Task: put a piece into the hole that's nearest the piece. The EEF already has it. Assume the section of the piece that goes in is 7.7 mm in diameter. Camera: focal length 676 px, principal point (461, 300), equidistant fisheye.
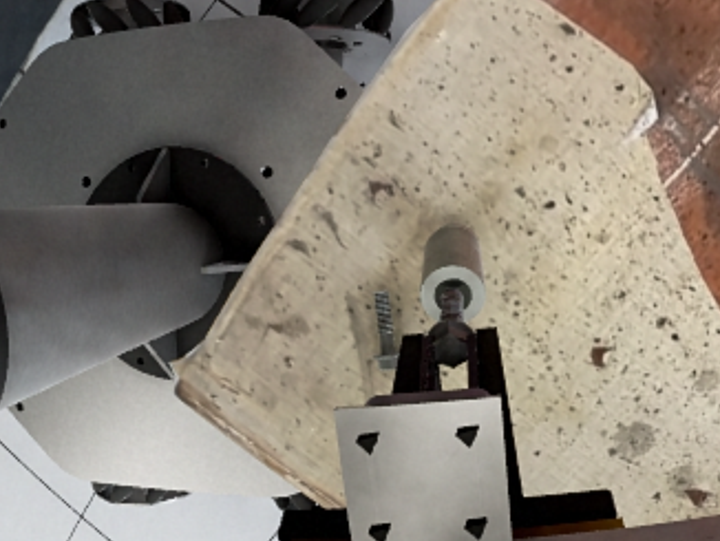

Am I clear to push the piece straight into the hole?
Yes. It's lined up and straight, so push it straight in.

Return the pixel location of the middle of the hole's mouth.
(452, 296)

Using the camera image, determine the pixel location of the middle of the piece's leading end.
(452, 298)

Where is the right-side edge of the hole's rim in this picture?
(472, 295)

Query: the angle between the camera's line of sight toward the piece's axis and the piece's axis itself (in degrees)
26°

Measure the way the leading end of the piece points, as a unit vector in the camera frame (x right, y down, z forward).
[0.00, -0.45, 0.90]

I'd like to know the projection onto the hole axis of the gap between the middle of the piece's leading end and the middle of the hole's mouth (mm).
2.5 mm

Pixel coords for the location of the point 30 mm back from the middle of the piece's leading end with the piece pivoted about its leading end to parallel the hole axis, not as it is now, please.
(452, 338)

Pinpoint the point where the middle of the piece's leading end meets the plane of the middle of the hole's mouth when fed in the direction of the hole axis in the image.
(452, 295)
